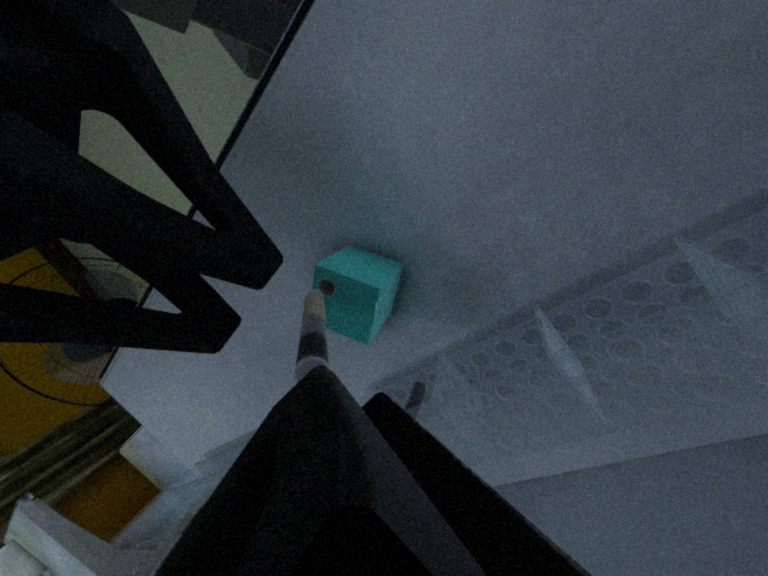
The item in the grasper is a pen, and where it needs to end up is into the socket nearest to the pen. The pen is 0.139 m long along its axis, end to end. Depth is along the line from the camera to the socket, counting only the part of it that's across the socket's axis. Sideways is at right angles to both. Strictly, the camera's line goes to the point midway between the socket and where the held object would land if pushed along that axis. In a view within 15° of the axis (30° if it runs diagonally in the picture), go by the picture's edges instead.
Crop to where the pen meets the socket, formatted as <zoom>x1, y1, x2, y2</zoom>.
<zoom>240, 250, 340, 350</zoom>
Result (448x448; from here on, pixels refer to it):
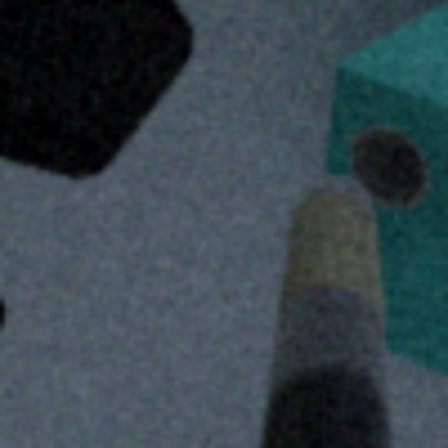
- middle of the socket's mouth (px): (387, 167)
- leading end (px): (333, 206)
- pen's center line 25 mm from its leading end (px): (331, 272)
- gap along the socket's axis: 12 mm
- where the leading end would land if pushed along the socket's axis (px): (383, 170)
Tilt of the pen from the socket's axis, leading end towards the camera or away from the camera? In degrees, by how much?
31.6° away
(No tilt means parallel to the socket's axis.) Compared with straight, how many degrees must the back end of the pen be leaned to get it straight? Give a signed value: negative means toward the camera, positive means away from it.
+31.6°
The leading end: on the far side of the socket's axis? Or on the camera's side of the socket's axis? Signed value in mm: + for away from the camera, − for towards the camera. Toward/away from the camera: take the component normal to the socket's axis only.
1
